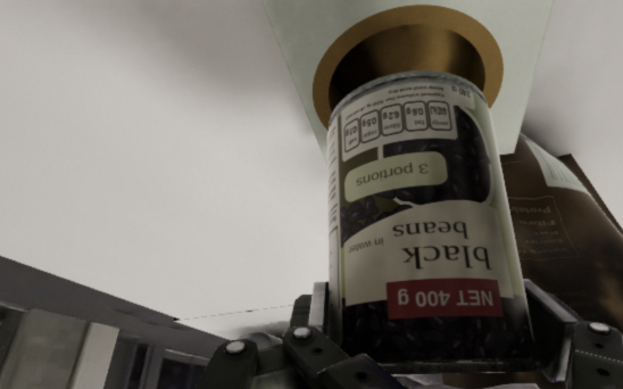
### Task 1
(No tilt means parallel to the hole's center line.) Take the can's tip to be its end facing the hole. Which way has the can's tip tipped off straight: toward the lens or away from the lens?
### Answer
Toward the lens, by 9°.
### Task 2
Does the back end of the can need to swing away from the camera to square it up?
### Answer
No
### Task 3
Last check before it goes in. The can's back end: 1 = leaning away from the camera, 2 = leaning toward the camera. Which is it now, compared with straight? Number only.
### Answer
1
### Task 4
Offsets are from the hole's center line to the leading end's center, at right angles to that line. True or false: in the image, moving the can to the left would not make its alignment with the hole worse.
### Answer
False
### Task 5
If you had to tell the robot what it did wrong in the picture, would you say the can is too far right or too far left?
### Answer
I'd say it's too far left.
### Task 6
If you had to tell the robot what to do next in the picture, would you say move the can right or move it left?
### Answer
I'd say move it right.
